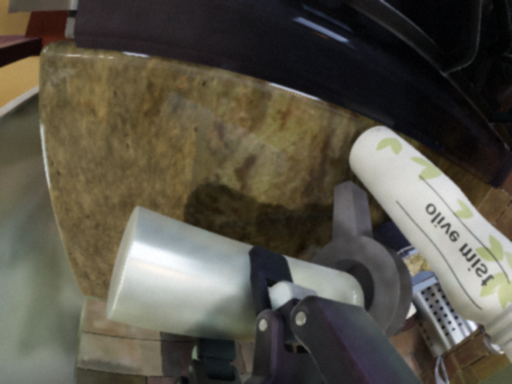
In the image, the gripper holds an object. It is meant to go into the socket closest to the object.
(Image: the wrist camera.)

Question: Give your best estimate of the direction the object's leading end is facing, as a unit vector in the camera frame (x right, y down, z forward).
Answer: [0.79, 0.36, 0.49]
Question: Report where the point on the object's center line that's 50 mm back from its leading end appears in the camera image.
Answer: (287, 300)
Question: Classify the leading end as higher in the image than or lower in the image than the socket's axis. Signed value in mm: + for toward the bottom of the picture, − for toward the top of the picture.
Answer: 11
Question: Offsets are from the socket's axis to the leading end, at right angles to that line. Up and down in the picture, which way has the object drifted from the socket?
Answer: Down
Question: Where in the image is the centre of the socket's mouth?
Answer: (343, 292)
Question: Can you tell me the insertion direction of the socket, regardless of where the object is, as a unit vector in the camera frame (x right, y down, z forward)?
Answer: [0.78, 0.37, 0.50]
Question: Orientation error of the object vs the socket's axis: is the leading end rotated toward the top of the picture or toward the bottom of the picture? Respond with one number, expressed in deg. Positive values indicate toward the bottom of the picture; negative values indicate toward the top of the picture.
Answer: 0
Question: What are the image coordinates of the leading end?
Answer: (334, 305)
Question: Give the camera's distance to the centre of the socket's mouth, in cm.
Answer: 20.2 cm
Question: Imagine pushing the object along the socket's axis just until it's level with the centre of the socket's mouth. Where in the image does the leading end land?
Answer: (337, 305)
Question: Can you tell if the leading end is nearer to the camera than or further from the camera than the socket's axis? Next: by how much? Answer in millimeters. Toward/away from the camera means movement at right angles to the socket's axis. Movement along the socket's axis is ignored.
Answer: further, 4 mm
